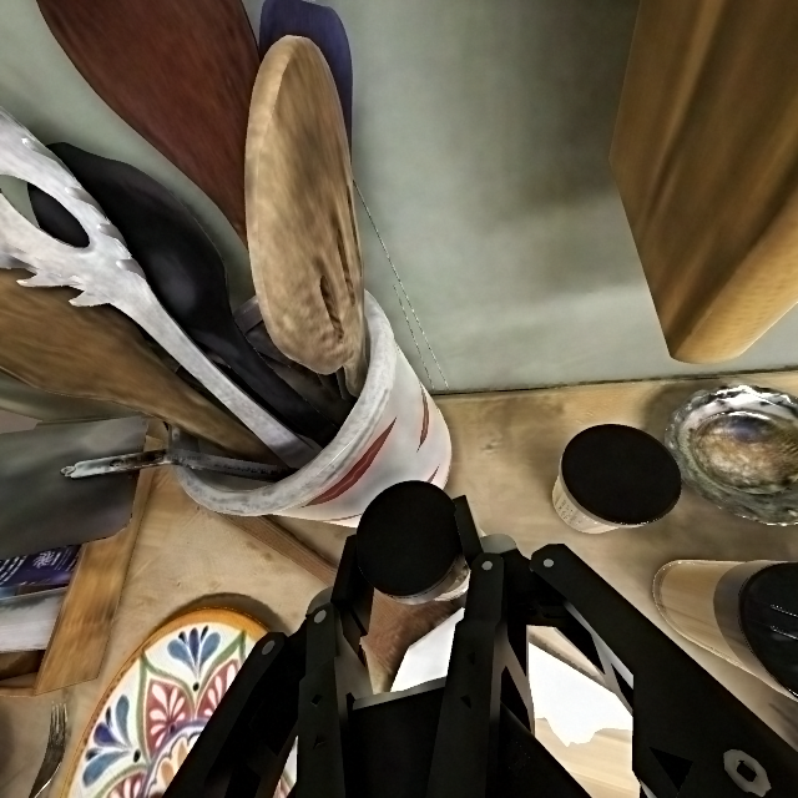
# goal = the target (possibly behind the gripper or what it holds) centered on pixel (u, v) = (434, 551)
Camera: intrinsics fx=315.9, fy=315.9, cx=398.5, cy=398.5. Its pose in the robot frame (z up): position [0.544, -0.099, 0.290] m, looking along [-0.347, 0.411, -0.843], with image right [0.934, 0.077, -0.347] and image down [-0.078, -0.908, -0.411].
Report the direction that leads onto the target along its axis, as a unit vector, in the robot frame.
[0.00, 0.00, -1.00]

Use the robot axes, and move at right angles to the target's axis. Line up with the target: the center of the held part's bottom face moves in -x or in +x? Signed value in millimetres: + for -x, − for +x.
-0.6

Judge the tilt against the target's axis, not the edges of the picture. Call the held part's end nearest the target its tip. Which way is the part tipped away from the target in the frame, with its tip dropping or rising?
dropping

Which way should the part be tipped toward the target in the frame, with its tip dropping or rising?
rising

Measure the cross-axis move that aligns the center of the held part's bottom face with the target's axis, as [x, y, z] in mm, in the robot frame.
[0.6, -4.2, 0.0]

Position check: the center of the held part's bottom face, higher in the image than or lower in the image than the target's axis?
Higher

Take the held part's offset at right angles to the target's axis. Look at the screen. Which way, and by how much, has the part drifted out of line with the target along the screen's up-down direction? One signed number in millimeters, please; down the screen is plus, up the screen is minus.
-4.3 mm

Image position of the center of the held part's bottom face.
(414, 541)

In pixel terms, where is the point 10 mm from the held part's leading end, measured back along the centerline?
(407, 533)

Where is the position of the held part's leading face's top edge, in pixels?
(418, 491)

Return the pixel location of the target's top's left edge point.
(395, 551)

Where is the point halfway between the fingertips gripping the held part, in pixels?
(413, 528)

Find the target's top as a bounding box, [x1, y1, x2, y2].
[395, 508, 476, 600]

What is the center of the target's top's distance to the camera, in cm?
19.8 cm

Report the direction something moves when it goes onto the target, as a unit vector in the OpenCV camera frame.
[0.35, 0.41, 0.84]

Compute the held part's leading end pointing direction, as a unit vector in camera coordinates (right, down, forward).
[0.37, 0.66, 0.66]

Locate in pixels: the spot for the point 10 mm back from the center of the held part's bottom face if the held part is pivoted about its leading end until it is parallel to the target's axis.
(407, 540)

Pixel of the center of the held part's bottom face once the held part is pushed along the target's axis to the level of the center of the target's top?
(433, 543)
